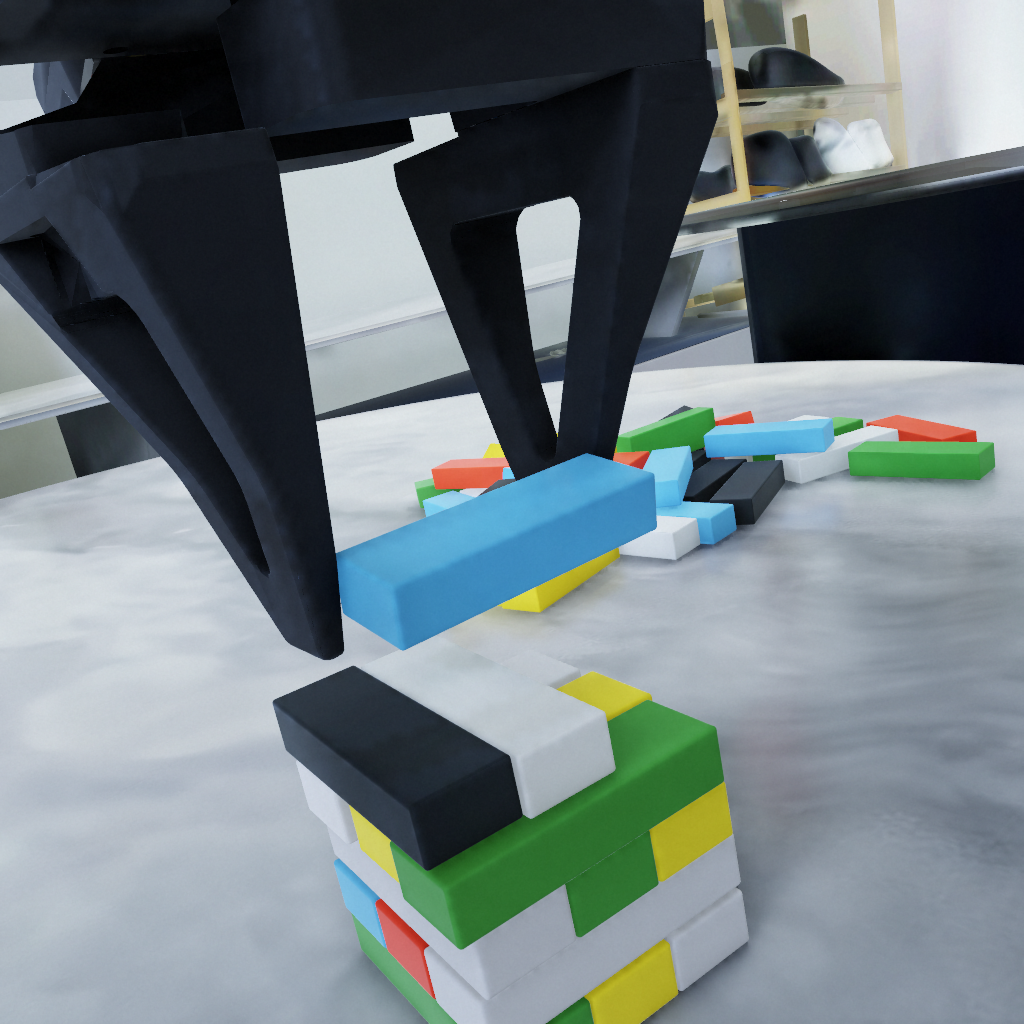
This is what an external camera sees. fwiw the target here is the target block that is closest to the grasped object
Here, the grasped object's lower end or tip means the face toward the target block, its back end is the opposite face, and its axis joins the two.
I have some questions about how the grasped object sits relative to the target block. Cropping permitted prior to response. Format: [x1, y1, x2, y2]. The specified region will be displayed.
[240, 360, 770, 890]
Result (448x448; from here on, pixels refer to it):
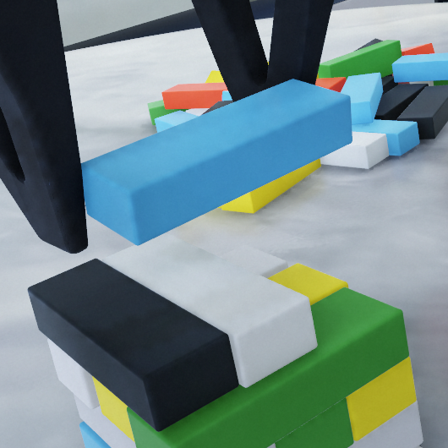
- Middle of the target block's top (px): (286, 290)
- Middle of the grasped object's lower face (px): (227, 177)
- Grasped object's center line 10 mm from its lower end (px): (221, 128)
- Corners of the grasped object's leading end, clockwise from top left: (86, 215), (296, 123), (354, 143), (137, 248)
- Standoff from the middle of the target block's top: 28.7 mm
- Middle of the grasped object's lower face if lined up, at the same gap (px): (261, 158)
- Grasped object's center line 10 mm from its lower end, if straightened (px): (216, 126)
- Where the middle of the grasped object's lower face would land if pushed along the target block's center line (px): (255, 314)
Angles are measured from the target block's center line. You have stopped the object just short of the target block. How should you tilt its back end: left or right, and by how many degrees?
Left, 5°
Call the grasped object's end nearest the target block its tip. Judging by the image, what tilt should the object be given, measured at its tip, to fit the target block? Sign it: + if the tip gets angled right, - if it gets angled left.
5°
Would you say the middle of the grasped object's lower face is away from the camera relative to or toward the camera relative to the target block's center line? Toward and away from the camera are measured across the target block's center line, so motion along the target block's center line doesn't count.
Toward
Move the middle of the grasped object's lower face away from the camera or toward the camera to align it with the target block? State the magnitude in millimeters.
7.4 mm away
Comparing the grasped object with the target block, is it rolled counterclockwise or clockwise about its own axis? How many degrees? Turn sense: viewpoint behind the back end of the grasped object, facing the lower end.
3 degrees counterclockwise
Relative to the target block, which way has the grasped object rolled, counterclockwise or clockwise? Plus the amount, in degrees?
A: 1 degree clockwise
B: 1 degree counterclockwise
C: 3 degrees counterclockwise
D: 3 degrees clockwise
C
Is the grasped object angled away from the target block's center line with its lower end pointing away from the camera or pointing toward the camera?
Away
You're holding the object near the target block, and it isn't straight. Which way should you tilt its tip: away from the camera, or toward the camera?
toward
